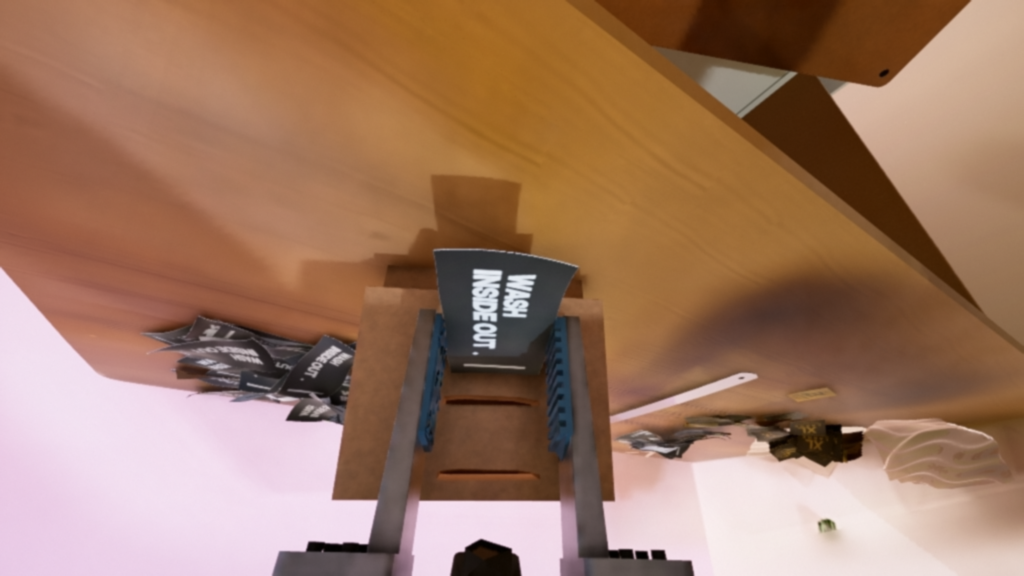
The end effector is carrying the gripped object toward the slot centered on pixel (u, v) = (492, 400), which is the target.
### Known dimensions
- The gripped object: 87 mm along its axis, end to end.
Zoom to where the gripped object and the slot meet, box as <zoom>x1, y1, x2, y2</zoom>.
<zoom>380, 220, 590, 430</zoom>
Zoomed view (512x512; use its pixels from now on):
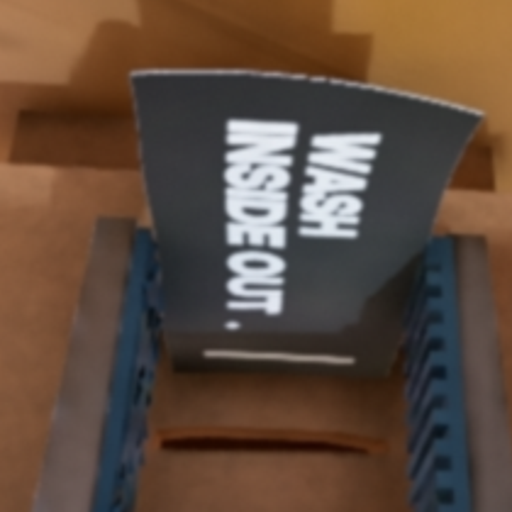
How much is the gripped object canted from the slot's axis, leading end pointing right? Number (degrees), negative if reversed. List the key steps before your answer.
Leading end at (280, 374)
50 mm back along its center line: (291, 244)
If it were straight, that would be at (306, 324)
The difference has a component of 14.7 px left
At about 7.07 px/mm, that's 14.7 / 7.07 = 2.1 mm
Its tail end leans asin(2.1 / 50) = 2° that way, so its leading end points right
Answer: 2
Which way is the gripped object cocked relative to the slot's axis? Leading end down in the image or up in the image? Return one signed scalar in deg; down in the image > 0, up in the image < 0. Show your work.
Leading end at (280, 374)
50 mm back along its center line: (291, 244)
If it were straight, that would be at (306, 324)
The difference has a component of 82.1 px up in the image
At about 6.96 px/mm, that's 82.1 / 6.96 = 11.8 mm
Its tail end leans asin(11.8 / 50) = 14° that way, so its leading end points down in the image
Answer: 14
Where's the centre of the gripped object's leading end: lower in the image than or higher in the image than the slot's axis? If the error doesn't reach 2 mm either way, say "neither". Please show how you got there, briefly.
Leading end at (280, 374), slot at (273, 439)
Gap along the axis ≈ 1.9 mm
Pushed straight in, it lands at (279, 375)
Its miss has a component of 63.5 px up in the image
Scale that way ≈ 5.49 px/mm
Offset = 63.5 / 5.49 = 11.6 mm
Answer: higher
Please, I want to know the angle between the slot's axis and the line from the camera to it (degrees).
6
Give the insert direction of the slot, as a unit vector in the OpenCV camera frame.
[-0.11, 0.34, 0.93]
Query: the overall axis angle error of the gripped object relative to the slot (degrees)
14
